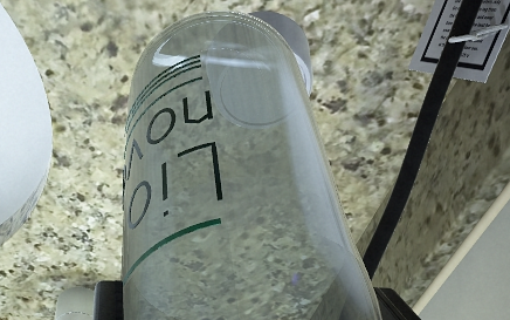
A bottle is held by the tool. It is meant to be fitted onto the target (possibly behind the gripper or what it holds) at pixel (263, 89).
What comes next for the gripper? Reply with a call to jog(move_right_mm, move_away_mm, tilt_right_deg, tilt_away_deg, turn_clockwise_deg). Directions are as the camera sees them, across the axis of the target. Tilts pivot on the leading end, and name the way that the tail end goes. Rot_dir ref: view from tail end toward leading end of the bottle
jog(16.1, 7.3, -1, -1, 0)
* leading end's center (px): (213, 86)
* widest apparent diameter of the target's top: 101 px
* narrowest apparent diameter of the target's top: 84 px
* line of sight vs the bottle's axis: 33 deg
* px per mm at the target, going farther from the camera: 2.6

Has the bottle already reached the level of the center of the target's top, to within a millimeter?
no
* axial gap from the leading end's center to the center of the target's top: 3.7 mm
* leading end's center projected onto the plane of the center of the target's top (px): (212, 80)
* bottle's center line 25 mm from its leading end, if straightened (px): (218, 130)
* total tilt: 2 deg
